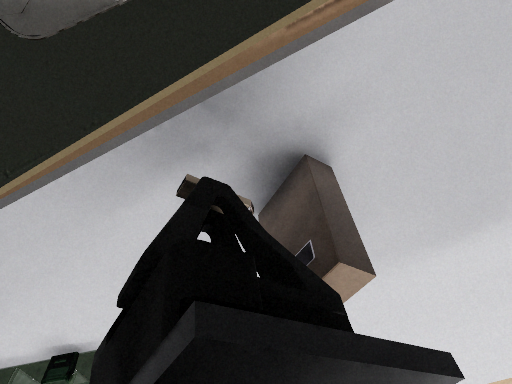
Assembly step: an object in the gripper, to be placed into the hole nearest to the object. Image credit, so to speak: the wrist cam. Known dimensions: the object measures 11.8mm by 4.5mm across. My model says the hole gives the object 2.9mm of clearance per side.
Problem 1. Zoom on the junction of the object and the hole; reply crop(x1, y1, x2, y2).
crop(140, 90, 370, 320)
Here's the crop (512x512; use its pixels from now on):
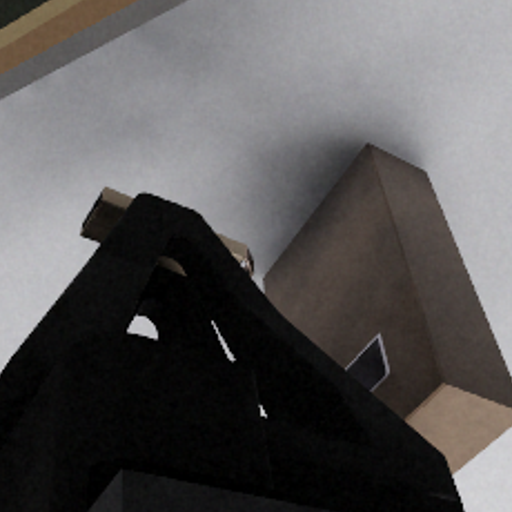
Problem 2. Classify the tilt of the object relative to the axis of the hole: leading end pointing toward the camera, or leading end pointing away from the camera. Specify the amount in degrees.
1° away
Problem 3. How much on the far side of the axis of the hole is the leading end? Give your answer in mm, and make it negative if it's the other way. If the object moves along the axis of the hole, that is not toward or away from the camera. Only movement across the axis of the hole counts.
15
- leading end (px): x=248, y=273
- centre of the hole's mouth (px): x=358, y=379
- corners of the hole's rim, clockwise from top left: x=377, y=336, x=387, y=373, x=338, y=422, x=332, y=384
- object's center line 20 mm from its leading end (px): x=168, y=241
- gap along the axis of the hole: 27 mm
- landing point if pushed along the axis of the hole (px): x=346, y=312
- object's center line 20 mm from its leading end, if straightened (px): x=167, y=242
